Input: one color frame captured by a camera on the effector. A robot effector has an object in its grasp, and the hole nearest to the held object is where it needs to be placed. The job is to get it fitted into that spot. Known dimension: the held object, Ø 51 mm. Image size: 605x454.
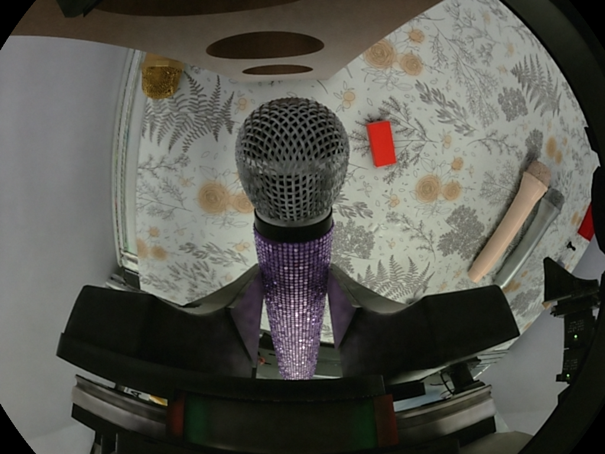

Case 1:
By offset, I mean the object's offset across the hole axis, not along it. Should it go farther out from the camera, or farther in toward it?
Farther out from the camera, 14.1 mm.
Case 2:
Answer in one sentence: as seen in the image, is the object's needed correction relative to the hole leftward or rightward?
Its needed correction is leftward.
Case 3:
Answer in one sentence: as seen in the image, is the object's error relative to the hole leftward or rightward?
Its error is rightward.
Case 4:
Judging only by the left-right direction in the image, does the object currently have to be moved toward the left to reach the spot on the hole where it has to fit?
Yes
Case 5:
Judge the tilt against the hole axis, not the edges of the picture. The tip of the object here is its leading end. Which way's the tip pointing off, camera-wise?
Toward the camera.
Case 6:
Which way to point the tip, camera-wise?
Away from the camera.
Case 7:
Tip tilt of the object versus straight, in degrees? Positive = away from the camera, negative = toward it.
-4°
